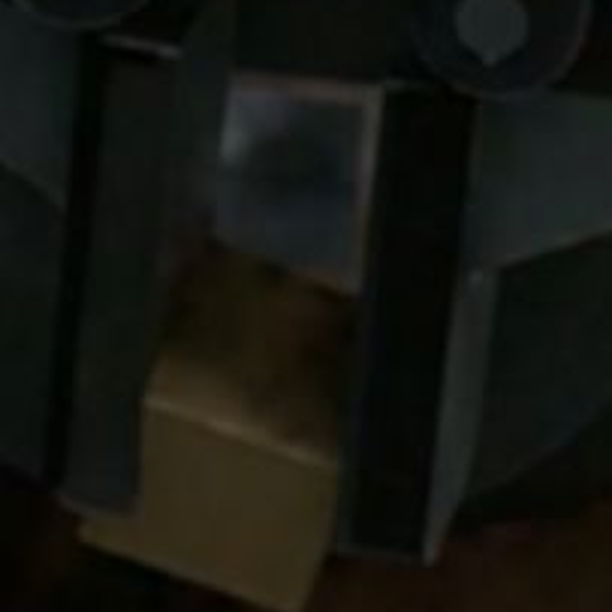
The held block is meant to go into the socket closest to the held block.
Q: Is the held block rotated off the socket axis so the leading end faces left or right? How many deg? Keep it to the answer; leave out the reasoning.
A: 6 degrees right

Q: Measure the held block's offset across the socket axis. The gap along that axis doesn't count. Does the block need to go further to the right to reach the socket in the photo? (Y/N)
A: N

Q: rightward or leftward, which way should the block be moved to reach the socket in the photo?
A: leftward

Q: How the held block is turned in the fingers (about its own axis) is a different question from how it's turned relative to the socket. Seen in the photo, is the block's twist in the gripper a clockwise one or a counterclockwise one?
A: It's a clockwise twist.

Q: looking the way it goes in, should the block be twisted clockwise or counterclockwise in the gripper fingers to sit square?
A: counterclockwise

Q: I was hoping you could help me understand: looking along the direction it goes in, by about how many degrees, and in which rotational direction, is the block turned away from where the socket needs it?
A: 15° clockwise

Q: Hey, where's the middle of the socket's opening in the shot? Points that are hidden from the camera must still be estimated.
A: (233,175)

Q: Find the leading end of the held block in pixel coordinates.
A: (273,345)

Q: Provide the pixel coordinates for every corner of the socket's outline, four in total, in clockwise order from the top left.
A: (112,74), (364,103), (353,275), (106,245)

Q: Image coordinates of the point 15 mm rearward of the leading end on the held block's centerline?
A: (220,465)

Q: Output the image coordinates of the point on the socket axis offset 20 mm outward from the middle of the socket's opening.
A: (194,330)

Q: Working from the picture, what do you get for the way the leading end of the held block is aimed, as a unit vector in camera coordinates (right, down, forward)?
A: [0.23, -0.59, 0.77]

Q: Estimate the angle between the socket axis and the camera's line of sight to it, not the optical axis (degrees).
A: 36

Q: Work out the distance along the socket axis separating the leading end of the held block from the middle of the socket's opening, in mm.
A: 20.6
